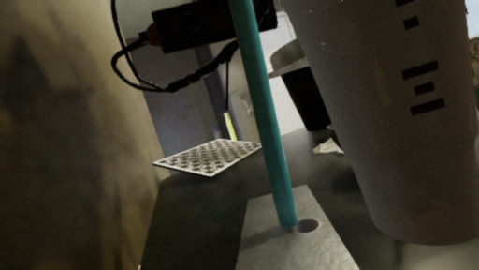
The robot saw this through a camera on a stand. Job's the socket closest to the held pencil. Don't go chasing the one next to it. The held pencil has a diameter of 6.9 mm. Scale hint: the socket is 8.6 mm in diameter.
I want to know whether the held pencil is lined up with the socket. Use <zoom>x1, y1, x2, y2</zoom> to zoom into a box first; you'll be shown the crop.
<zoom>240, 140, 340, 240</zoom>
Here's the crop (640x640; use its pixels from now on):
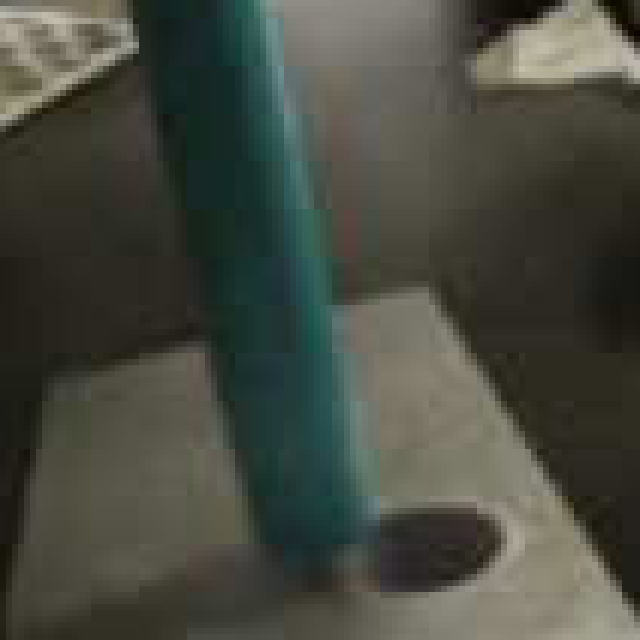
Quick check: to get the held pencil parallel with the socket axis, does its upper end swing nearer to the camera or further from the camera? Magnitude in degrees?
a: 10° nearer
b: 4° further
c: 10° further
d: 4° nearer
b
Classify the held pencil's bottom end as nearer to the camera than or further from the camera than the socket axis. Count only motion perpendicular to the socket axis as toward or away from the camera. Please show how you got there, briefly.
Leading end at (312, 533), socket at (422, 547)
Gap along the axis ≈ 1.3 mm
Pushed straight in, it lands at (319, 555)
Its miss has a component of 16.1 px further from the camera
Scale that way ≈ 9.82 px/mm
Offset = 16.1 / 9.82 = 1.6 mm
Answer: further
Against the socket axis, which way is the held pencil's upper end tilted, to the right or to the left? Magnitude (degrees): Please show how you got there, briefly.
Leading end at (312, 533)
20 mm back along its center line: (237, 192)
If it were straight, that would be at (206, 191)
The difference has a component of 30.2 px to the right
At about 18.84 px/mm, that's 30.2 / 18.84 = 1.6 mm
Its upper end leans asin(1.6 / 20) = 5° that way, so its leading end points to the left
Answer: 5° right
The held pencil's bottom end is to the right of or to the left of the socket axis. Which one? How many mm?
5.4 mm left
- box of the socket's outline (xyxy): [342, 505, 504, 594]
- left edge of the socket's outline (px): (343, 566)
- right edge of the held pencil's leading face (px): (376, 522)
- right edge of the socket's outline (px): (503, 528)
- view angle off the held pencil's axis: 58°
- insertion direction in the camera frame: [0.30, 0.95, 0.06]
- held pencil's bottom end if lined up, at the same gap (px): (415, 524)
